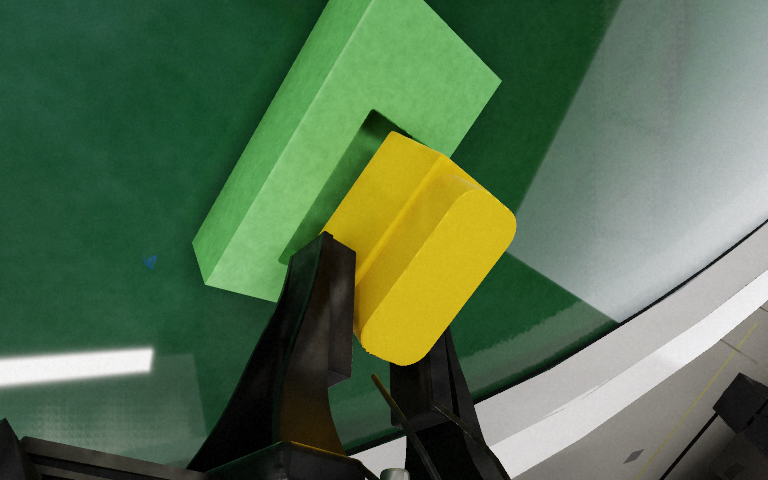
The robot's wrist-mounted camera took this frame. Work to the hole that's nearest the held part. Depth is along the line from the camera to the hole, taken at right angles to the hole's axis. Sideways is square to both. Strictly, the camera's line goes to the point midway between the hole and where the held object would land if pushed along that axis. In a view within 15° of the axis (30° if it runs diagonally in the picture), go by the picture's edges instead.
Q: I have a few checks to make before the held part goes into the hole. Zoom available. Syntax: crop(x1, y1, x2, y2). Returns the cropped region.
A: crop(240, 50, 560, 370)
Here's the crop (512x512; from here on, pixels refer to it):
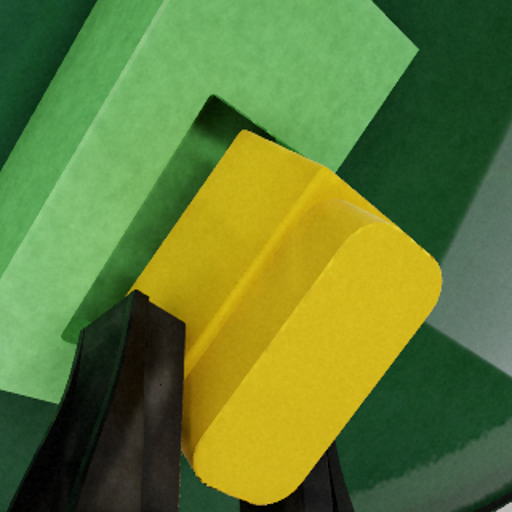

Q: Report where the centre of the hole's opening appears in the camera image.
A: [189, 248]

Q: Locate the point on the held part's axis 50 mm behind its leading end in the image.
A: [309, 361]

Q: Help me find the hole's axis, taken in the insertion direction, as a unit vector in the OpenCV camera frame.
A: [-0.47, -0.50, 0.73]

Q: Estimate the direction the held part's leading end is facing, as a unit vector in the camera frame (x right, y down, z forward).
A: [-0.39, -0.39, 0.83]

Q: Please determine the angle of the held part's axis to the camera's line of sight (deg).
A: 30 degrees

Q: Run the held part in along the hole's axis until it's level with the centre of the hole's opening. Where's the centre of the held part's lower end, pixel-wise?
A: [205, 261]

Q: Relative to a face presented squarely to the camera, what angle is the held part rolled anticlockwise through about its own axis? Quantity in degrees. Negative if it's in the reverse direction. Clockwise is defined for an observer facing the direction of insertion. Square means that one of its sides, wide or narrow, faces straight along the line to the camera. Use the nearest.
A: 10

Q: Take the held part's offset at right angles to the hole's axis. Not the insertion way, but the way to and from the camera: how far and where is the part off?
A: 6.6 mm too far from the camera

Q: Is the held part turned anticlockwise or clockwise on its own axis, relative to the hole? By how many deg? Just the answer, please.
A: clockwise, 5 degrees

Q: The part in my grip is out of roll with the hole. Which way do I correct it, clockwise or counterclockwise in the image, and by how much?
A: Counterclockwise, by 5°.

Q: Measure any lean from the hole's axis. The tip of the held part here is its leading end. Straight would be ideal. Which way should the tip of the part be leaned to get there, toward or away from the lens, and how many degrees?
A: Toward the lens, 10°

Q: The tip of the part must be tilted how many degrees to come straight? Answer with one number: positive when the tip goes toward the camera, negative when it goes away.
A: +10°

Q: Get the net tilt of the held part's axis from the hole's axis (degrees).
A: 10 degrees
